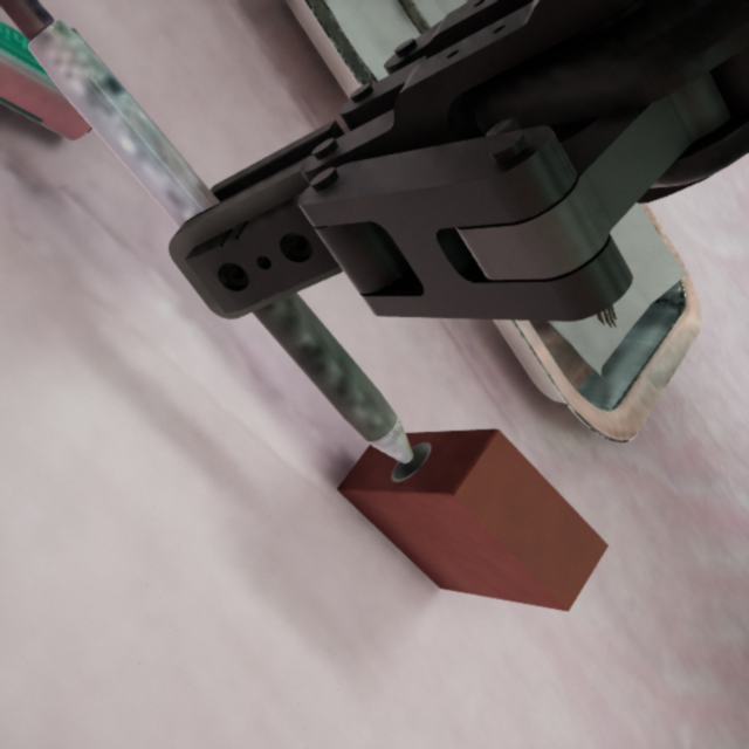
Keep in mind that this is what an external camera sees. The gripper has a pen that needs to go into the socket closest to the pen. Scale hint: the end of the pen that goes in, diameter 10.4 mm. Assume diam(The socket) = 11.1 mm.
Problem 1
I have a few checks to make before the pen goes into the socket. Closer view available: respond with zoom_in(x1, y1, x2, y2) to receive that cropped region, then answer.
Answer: zoom_in(280, 310, 510, 540)
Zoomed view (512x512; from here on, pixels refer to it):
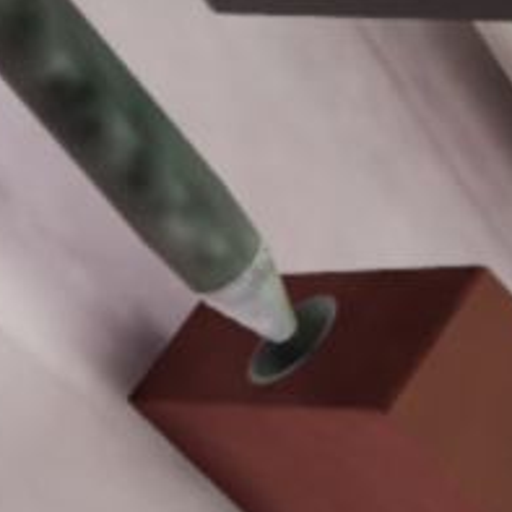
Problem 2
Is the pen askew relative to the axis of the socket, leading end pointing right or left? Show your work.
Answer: Leading end at x=287, y=333
30 mm back along its center line: x=112, y=129
If it were straight, that would be at x=95, y=141
The difference has a component of 20.6 px right
At about 9.87 px/mm, that's 20.6 / 9.87 = 2.1 mm
Its back end leans asin(2.1 / 30) = 4° that way, so its leading end points left
Final answer: Left
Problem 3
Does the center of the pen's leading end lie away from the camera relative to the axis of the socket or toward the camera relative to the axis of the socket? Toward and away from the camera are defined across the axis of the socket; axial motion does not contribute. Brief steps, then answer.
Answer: Leading end at x=287, y=333, socket at x=291, y=338
Gap along the axis ≈ 3.4 mm
Pushed straight in, it lands at x=308, y=355
Its miss has a component of 23.1 px toward the camera
Scale that way ≈ 3.77 px/mm
Offset = 23.1 / 3.77 = 6.1 mm
Final answer: Toward
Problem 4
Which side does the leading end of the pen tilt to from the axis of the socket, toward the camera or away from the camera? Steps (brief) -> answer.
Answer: If it were straight, the pen would be seen about 67° from end-on
It's seen about 65° from end-on
Its back end leans 67 - 65 = 2° toward the camera, so its leading end points away from the camera
Final answer: Away
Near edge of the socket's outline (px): x=306, y=353
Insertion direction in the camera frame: [0.66, 0.68, 0.32]
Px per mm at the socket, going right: 9.2
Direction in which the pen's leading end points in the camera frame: [0.60, 0.72, 0.35]
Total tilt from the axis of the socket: 4°
